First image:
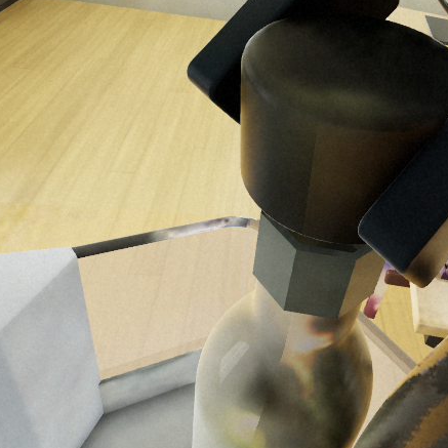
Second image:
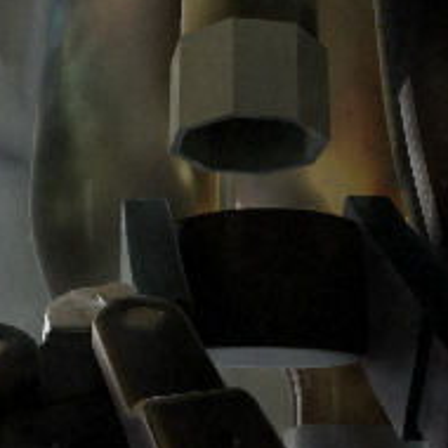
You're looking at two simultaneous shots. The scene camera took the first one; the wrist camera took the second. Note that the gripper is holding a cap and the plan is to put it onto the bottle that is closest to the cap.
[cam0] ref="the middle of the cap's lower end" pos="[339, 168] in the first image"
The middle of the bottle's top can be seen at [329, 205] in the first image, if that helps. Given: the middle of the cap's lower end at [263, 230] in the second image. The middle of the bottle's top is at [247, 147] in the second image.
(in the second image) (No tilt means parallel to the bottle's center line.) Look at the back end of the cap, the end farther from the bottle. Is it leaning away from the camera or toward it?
Away
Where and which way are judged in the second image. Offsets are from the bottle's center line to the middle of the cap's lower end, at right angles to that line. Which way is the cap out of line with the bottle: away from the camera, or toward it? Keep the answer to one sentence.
It is out of line away from the camera.
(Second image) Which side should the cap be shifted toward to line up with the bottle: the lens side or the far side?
the lens side
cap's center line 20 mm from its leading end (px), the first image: [362, 56]
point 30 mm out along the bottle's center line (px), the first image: [367, 54]
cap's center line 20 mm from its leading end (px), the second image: [265, 359]
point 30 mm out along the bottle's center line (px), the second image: [249, 335]
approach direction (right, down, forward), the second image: [0.06, -0.92, 0.39]
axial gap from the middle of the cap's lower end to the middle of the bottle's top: 12.3 mm
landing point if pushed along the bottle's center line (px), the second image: [261, 158]
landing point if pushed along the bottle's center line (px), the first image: [325, 224]
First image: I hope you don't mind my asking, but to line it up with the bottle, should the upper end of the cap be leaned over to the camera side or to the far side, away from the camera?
Far side
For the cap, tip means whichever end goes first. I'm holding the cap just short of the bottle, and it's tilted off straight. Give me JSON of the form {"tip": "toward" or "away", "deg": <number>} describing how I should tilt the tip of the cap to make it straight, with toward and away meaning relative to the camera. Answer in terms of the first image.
{"tip": "toward", "deg": 5}
